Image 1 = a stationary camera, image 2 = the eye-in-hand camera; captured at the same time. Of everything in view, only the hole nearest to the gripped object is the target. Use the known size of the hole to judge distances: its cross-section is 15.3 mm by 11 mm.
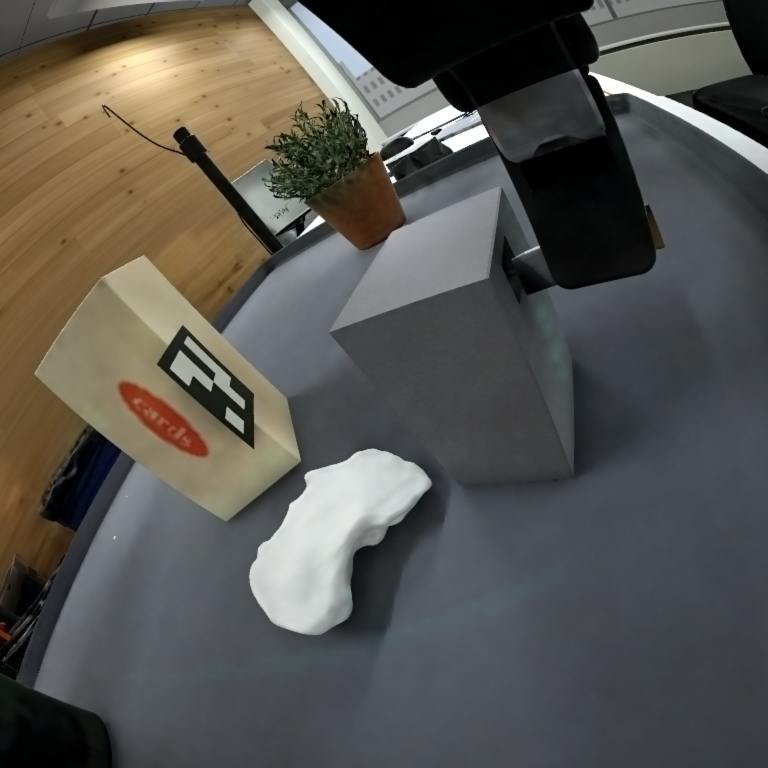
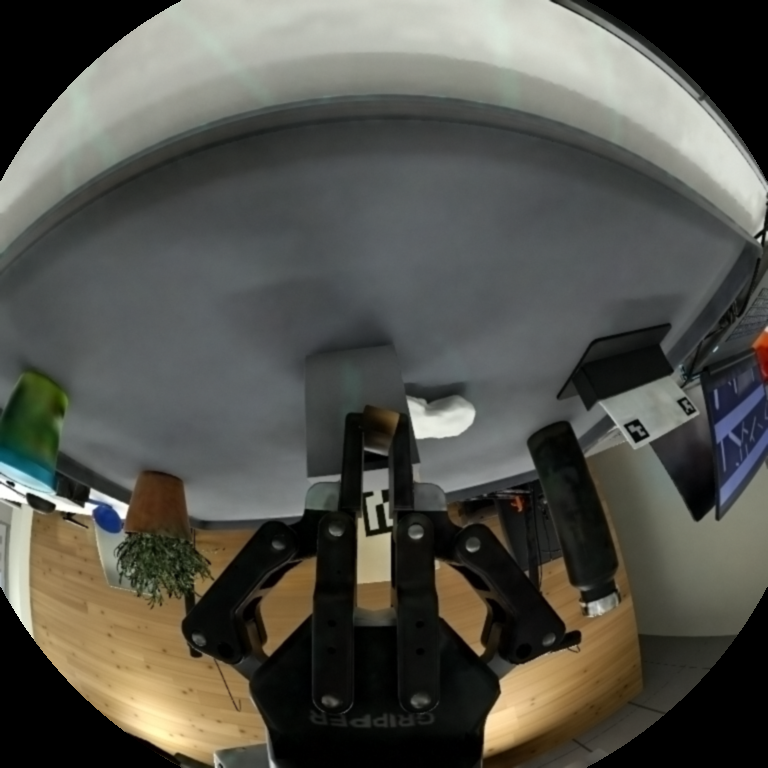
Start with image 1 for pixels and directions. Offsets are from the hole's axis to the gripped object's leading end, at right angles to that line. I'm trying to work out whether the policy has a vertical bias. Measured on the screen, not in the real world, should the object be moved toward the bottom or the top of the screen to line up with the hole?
Top

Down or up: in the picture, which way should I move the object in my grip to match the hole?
up

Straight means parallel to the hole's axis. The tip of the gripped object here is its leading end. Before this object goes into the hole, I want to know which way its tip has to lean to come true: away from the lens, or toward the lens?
Toward the lens

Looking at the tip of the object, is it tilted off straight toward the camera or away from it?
Away

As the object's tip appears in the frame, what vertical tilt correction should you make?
Tip tilted up

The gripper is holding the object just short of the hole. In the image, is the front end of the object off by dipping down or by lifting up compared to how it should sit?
down
